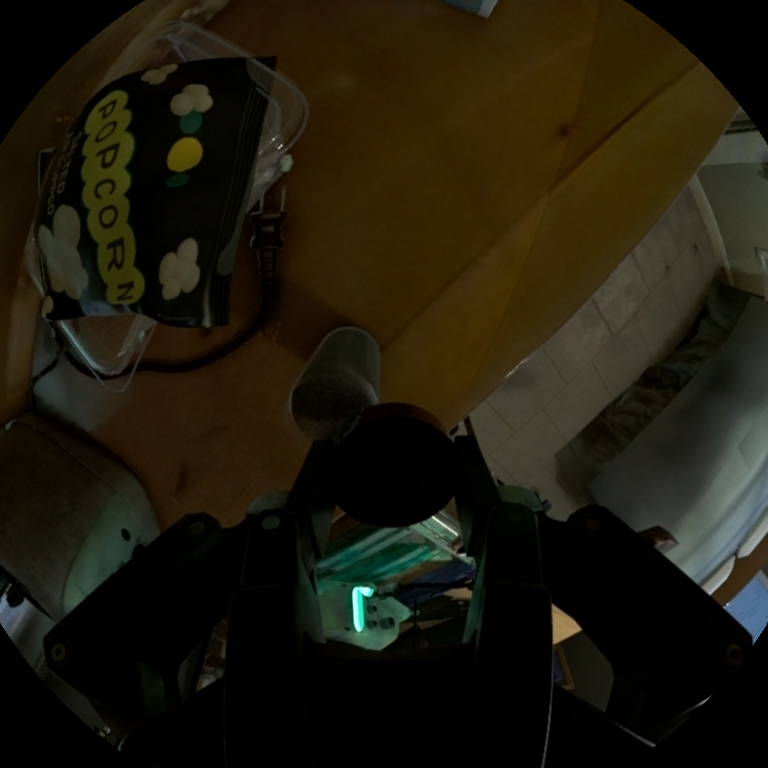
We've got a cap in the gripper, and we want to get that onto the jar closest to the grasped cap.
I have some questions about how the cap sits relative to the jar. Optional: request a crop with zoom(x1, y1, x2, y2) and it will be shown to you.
zoom(180, 250, 510, 580)
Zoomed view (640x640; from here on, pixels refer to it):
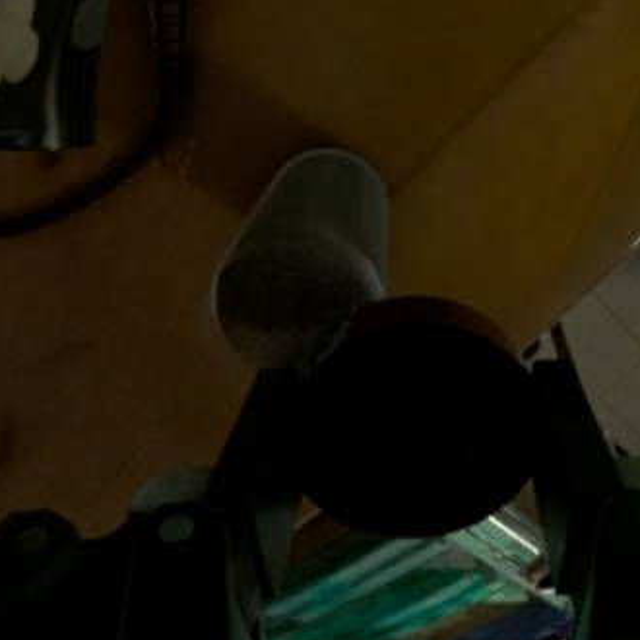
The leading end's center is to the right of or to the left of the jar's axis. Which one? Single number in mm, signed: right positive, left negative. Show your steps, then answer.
Leading end at (411, 406), jar at (295, 315)
Gap along the axis ≈ 29.1 mm
Pushed straight on, it lands at (407, 330)
Its miss has a component of 113.8 px right
Scale that way ≈ 4.45 px/mm
Offset = 113.8 / 4.45 = 25.6 mm
Answer: 25.6
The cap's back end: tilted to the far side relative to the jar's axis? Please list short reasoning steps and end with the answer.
If it were straight, the cap would be seen about 36° from end-on
It's seen about 32° from end-on
Its back end leans 36 - 32 = 4° to the near side, so its leading end points to the far side
Answer: no
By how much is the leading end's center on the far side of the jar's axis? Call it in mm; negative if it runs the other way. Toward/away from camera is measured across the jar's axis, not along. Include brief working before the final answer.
Leading end at (411, 406), jar at (295, 315)
Gap along the axis ≈ 29.1 mm
Pushed straight on, it lands at (407, 330)
Its miss has a component of 1.3 px to the far side
Scale that way ≈ 3.9 px/mm
Offset = 1.3 / 3.9 = 0.3 mm
Answer: 0.3
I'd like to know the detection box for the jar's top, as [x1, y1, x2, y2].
[216, 239, 376, 381]
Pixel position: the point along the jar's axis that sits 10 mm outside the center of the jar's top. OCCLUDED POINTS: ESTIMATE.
(288, 337)
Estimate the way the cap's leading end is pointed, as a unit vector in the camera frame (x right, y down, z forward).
[-0.04, -0.31, 0.95]
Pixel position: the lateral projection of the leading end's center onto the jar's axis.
(273, 388)
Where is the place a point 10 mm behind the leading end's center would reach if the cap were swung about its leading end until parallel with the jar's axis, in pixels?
(413, 440)
